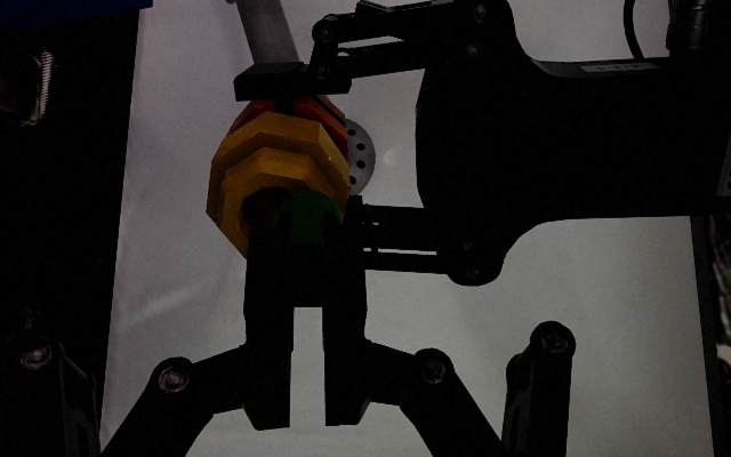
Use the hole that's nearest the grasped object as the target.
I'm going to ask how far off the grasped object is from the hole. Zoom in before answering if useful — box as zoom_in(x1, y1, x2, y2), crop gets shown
zoom_in(140, 90, 410, 360)
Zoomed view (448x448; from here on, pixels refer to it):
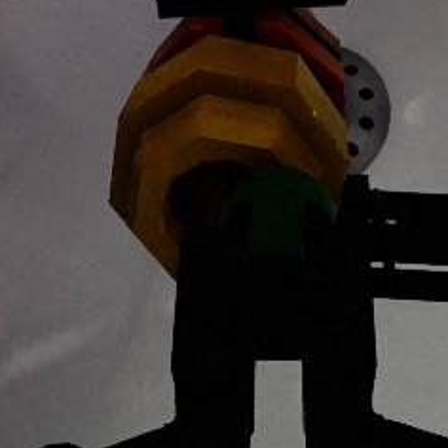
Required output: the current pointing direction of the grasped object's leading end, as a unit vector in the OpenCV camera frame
[-0.08, -0.46, 0.88]
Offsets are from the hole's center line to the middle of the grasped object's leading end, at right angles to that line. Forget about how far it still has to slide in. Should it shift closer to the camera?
No
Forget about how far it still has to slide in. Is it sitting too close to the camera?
Yes
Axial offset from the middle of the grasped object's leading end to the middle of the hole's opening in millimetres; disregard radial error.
0 mm
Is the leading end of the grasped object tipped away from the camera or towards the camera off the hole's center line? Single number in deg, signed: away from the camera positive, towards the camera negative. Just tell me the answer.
0.5
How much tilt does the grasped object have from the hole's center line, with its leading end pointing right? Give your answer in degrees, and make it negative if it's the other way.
-0.9
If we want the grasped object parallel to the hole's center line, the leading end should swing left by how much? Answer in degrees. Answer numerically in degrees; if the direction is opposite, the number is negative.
-0.9
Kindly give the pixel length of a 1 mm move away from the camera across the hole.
6.0
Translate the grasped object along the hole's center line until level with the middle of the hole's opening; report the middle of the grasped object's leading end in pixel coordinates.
(279, 208)
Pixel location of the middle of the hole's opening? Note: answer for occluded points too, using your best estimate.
(221, 217)
